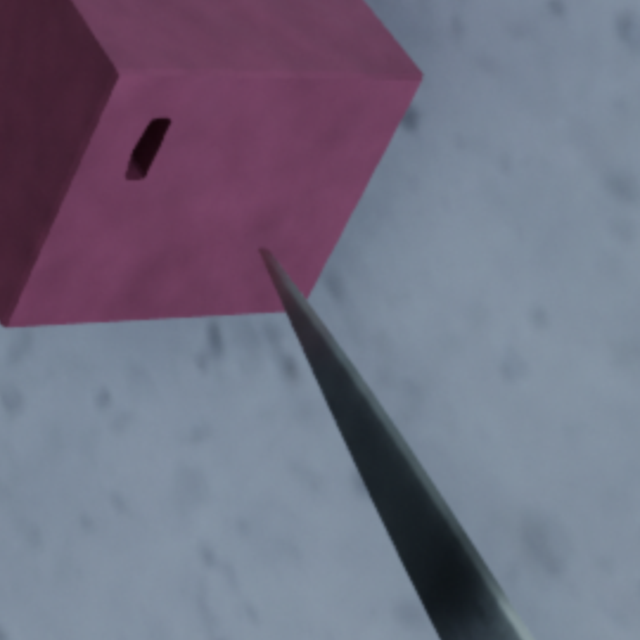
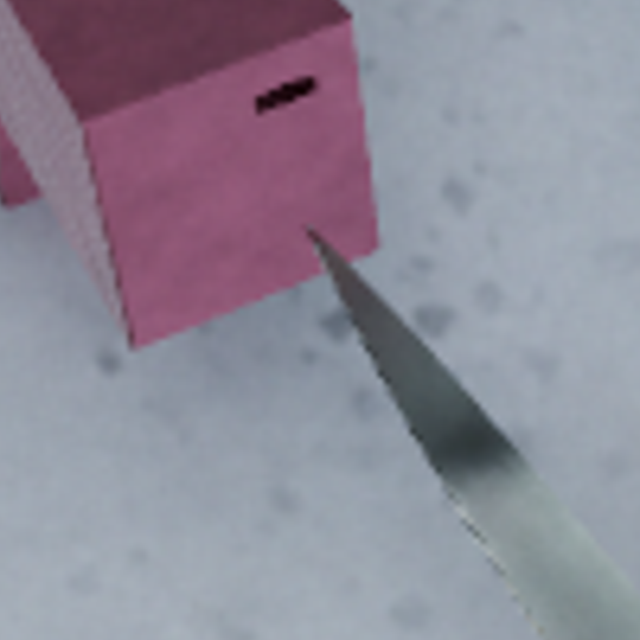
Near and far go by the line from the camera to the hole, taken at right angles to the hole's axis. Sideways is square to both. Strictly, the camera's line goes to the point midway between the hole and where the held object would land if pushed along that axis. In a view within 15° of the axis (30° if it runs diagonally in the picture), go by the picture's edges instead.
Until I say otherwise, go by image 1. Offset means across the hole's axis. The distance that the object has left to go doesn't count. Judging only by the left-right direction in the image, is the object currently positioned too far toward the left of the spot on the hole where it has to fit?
No
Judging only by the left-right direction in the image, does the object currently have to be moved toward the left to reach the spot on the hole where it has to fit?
Yes
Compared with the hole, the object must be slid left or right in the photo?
Left
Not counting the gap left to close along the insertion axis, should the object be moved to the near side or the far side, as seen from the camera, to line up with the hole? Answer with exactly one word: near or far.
near
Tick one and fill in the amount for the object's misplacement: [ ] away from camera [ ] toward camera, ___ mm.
Away from camera, 6.6 mm
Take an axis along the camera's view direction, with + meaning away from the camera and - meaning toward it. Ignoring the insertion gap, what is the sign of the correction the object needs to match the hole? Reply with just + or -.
-
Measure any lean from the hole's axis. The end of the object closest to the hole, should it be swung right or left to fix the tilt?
It should be swung left.
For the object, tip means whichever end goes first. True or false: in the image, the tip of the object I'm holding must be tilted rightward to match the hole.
False
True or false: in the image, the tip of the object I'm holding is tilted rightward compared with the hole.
True
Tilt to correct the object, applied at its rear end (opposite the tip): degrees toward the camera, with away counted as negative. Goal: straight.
-3°
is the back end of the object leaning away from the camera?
no
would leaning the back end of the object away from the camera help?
yes
